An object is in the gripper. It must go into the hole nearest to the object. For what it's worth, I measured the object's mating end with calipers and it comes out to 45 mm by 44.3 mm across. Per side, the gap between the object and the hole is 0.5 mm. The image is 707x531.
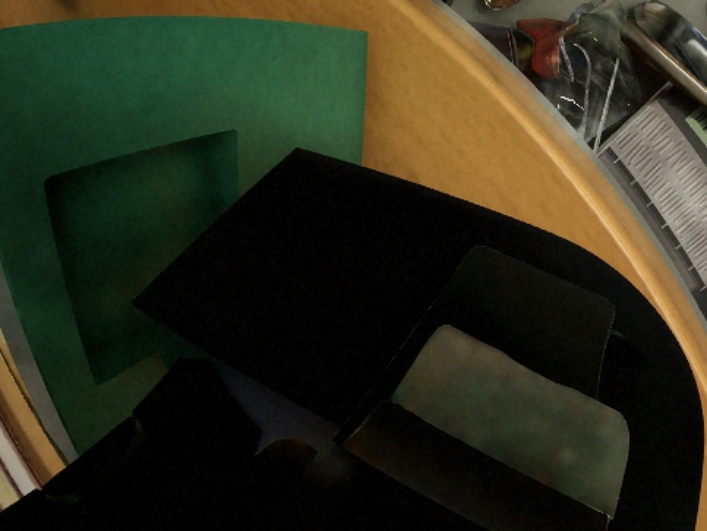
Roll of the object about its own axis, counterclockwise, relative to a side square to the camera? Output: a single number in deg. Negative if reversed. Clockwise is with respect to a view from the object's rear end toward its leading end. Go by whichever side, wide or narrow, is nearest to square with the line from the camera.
-31.0

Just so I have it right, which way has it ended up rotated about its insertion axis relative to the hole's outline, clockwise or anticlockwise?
Anticlockwise

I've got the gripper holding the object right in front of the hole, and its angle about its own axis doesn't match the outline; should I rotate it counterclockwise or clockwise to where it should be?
Rotate it 17.8° clockwise.

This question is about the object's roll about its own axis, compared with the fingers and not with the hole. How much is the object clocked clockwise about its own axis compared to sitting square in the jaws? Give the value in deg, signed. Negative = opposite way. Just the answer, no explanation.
-6.6

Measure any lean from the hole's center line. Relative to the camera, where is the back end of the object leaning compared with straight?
Away from the camera

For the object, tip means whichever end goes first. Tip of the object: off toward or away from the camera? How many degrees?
Toward, 10.3°

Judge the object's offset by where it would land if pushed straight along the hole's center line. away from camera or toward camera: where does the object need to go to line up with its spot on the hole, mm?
toward camera, 8 mm

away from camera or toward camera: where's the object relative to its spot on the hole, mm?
away from camera, 8 mm
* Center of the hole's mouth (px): [163, 253]
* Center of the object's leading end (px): [241, 294]
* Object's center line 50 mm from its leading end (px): [483, 399]
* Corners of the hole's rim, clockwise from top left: [41, 178], [237, 128], [244, 300], [96, 387]
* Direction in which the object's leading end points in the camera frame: [-0.86, -0.35, 0.37]
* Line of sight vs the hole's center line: 40.1°
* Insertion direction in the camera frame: [-0.79, -0.30, 0.53]
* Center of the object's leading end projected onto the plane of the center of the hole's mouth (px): [188, 268]
